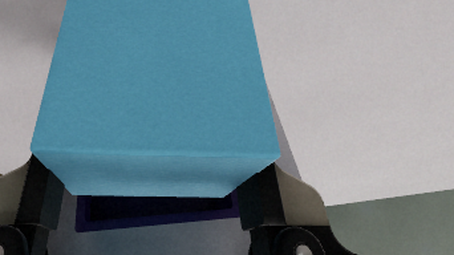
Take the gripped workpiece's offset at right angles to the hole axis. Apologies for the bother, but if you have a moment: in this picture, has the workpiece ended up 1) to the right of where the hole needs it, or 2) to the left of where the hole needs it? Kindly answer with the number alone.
2
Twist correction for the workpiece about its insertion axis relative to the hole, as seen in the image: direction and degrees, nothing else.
counterclockwise 5°
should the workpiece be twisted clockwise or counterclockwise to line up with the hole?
counterclockwise
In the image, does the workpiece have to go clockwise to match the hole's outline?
No.
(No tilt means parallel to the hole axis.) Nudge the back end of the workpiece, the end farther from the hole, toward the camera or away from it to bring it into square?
Away from it
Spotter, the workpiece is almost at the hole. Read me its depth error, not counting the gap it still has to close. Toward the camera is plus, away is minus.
-2.6 mm
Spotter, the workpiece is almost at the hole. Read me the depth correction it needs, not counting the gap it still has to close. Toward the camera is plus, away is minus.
+2.6 mm
